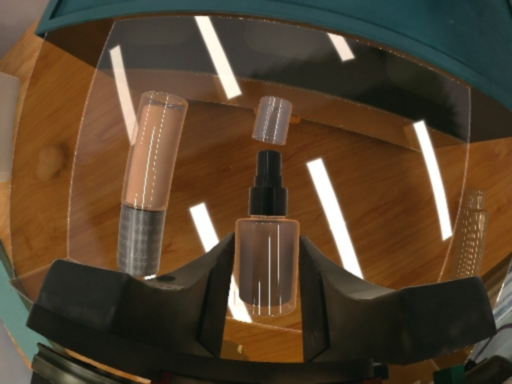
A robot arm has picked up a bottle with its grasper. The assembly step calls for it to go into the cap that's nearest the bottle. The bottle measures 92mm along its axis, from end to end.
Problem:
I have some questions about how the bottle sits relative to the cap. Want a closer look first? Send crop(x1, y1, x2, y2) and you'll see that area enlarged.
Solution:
crop(210, 110, 360, 260)
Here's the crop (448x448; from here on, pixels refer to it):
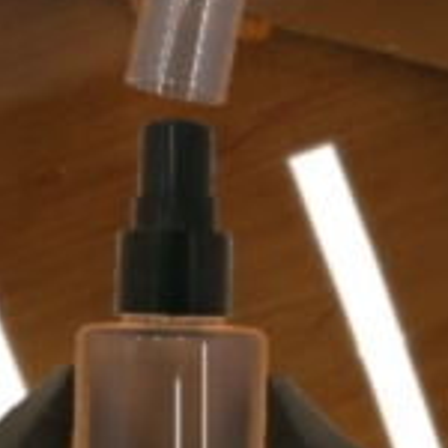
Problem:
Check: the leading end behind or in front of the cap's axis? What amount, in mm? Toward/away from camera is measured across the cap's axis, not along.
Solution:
Can't tell exactly from this view: probably between 3.0 mm in front and 14.0 mm behind. I'd look again from closer, or from another side.
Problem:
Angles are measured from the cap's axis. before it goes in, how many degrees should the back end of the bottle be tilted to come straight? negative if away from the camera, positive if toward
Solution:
-10°
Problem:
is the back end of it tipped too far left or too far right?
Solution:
right
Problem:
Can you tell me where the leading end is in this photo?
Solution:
(176, 128)
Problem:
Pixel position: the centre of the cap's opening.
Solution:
(174, 91)
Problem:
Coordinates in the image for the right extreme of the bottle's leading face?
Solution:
(213, 129)
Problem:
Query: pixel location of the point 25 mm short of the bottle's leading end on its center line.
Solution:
(174, 252)
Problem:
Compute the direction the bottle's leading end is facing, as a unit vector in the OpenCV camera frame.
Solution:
[0.03, -0.99, 0.11]
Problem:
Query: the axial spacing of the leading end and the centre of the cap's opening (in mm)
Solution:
6.2
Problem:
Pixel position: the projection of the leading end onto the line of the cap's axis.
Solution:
(168, 122)
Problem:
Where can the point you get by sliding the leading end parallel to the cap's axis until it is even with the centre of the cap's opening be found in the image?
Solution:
(183, 98)
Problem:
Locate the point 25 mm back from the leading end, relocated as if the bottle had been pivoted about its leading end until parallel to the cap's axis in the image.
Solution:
(151, 249)
